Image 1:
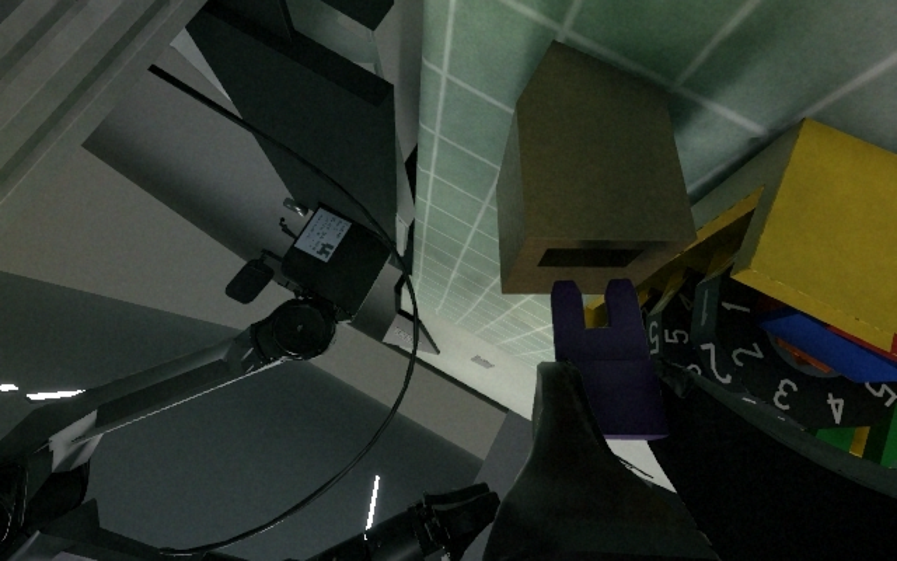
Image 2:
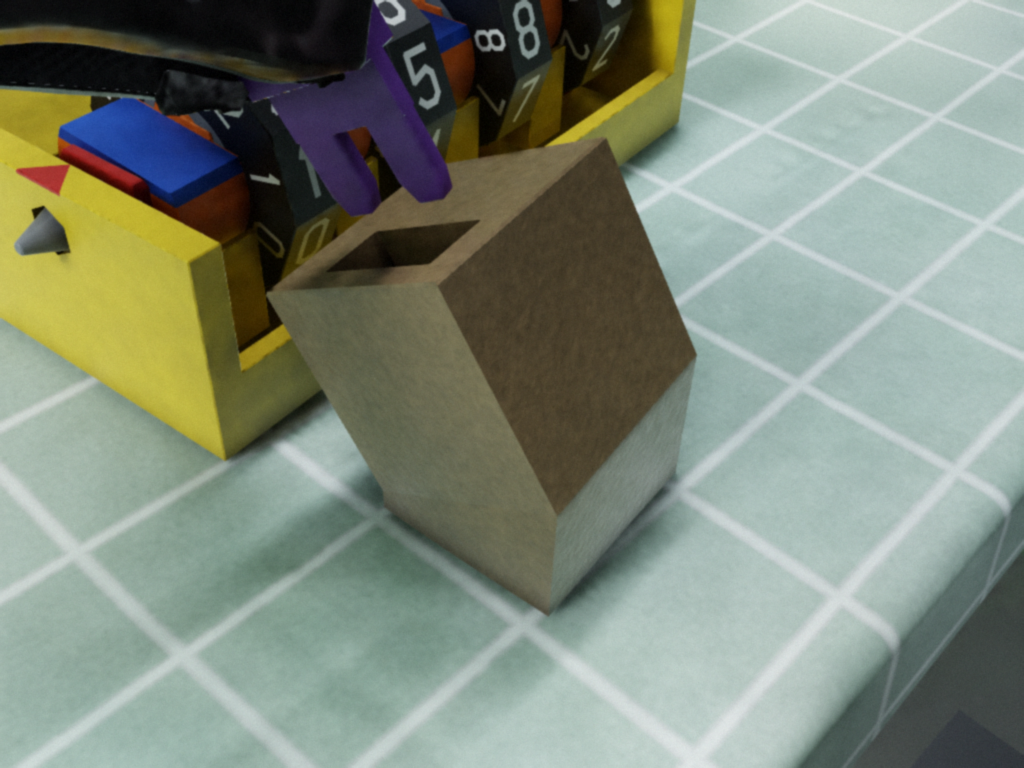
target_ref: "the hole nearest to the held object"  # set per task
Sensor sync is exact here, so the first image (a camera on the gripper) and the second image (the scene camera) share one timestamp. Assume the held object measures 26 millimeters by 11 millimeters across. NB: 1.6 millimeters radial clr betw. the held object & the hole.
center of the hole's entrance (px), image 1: [588, 258]
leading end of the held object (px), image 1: [591, 281]
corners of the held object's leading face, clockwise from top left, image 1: [553, 279], [631, 277], [628, 282], [552, 284]
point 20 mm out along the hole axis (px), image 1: [596, 321]
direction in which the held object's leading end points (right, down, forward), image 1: [0.03, -0.90, 0.44]
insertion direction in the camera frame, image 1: [-0.01, -0.94, 0.35]
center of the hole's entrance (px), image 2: [400, 246]
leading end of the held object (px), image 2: [401, 204]
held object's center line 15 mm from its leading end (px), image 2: [358, 132]
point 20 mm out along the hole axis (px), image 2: [346, 144]
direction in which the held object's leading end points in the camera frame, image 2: [0.44, 0.74, 0.51]
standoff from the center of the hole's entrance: 5.2 mm
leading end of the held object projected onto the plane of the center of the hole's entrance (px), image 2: [414, 229]
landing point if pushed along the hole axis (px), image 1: [589, 265]
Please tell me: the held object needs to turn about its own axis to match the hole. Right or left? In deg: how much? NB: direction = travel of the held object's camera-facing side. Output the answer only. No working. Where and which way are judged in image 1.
8.9° right
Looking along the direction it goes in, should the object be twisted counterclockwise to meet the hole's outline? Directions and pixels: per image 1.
No.
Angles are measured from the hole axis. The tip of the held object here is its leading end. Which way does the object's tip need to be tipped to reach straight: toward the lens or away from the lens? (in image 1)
Toward the lens, by 6.0°.
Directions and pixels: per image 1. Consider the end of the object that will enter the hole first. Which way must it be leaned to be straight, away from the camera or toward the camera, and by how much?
Toward the camera, 6.0°
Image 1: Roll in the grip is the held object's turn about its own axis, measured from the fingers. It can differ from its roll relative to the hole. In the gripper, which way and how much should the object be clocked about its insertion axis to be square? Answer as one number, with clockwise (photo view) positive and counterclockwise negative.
8.7°
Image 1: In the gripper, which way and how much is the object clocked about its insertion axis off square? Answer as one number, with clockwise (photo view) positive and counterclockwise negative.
-8.7°
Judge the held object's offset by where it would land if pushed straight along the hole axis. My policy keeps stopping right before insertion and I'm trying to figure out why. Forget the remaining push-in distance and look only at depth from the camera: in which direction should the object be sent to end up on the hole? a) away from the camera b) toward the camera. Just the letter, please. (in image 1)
b
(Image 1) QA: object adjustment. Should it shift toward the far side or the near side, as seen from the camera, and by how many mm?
Near side, 6.4 mm
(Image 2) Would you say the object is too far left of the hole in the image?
No
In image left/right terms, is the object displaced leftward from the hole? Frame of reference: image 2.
No
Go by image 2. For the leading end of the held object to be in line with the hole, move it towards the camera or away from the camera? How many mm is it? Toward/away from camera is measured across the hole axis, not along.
5.3 mm towards
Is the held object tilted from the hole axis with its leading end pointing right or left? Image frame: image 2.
right
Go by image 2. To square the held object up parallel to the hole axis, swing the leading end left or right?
left
